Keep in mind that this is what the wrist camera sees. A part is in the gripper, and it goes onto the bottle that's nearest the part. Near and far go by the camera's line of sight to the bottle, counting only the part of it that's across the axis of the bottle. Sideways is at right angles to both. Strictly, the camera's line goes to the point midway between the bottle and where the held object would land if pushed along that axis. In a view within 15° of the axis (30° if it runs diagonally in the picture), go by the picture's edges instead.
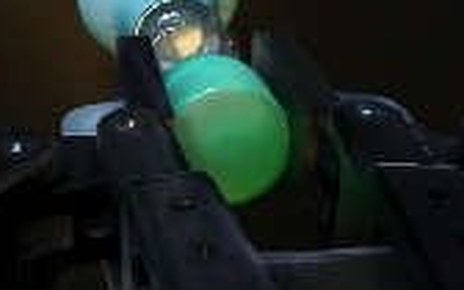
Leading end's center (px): (206, 111)
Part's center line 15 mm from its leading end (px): (221, 137)
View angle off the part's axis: 22 degrees
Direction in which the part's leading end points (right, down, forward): [0.00, -0.23, 0.97]
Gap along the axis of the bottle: 4.1 mm
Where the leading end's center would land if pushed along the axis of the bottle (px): (202, 102)

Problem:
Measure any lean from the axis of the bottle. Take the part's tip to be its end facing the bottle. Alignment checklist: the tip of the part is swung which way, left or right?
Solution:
left

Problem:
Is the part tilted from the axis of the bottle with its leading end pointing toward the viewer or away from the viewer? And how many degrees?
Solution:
Away, 9 degrees

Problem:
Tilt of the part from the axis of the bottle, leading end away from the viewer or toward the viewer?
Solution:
Away
